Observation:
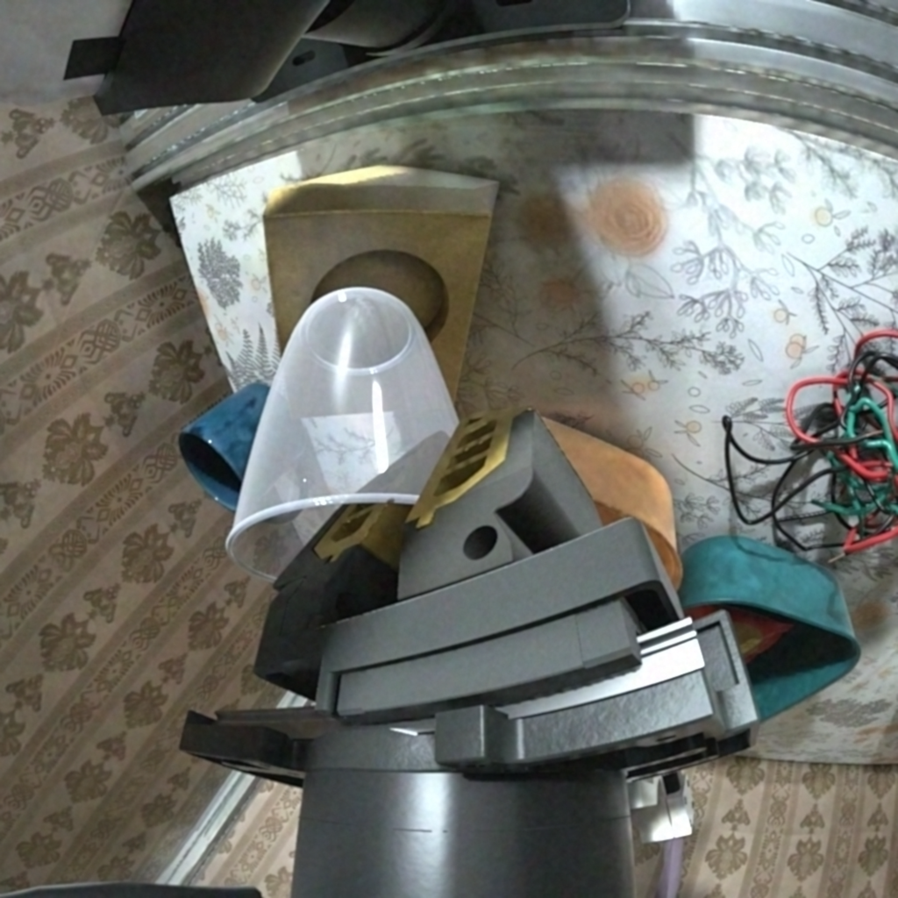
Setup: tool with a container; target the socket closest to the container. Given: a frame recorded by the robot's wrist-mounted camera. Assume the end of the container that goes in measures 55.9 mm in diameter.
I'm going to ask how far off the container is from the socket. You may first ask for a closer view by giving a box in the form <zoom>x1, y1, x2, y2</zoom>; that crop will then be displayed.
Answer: <zoom>150, 170, 540, 560</zoom>
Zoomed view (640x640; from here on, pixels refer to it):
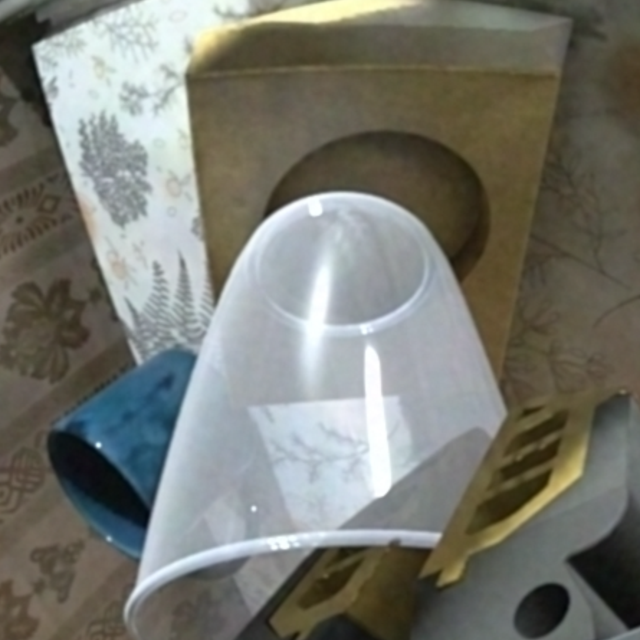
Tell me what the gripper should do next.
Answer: Swing the container's back end 4° right and 6° toward the camera, pivoting on its leading end. Move the container 10 mm right and 6 mm toward the camera. Then guide it straight in.
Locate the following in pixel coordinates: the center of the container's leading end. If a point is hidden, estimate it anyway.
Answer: [341, 267]
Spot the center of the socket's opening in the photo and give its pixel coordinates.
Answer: [377, 232]
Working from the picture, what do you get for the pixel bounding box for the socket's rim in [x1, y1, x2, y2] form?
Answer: [260, 129, 490, 319]
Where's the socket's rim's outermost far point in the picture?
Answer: [386, 318]
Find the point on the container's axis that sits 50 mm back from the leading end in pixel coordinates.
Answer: [342, 429]
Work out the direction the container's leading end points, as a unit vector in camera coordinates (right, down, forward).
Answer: [-0.13, -0.85, 0.52]
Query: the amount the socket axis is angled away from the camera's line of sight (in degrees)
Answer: 35°
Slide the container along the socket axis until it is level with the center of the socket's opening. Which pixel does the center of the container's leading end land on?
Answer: [340, 257]
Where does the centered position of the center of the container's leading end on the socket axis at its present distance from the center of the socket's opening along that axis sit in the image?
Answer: [378, 242]
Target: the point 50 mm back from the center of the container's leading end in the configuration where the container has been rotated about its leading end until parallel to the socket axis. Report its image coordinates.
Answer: [356, 413]
